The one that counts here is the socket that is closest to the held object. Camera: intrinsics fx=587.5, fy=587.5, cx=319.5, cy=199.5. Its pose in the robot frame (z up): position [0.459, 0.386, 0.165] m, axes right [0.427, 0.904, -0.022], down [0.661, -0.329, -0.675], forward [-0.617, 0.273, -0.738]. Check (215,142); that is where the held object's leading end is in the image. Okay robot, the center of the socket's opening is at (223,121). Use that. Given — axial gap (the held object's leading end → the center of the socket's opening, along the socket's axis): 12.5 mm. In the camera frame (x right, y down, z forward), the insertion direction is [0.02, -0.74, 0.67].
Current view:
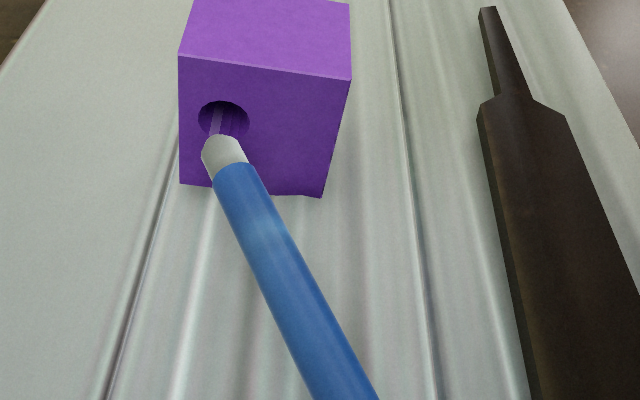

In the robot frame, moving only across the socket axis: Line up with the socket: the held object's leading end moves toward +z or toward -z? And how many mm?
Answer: 4.3 mm -z
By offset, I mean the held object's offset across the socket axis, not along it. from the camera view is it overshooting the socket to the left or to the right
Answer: to the left
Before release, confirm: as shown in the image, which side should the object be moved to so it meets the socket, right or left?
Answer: Right
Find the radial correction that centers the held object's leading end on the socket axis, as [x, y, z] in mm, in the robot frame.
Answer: [-0.2, -0.3, -4.3]
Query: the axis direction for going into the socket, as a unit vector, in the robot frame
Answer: [-0.90, 0.44, 0.00]
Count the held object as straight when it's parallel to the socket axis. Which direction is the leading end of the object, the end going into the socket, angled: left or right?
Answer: left
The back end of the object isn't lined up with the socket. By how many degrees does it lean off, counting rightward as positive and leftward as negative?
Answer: +26°
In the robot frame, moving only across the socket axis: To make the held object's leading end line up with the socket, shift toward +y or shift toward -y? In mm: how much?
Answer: 0.3 mm -y
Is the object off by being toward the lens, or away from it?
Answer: Toward the lens, 4.2 mm.
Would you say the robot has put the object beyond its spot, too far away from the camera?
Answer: No
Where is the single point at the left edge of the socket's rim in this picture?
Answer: (197,115)
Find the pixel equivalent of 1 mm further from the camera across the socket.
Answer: 3.1
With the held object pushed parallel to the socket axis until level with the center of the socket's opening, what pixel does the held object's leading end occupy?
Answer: (222,107)
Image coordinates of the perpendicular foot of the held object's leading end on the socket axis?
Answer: (217,156)
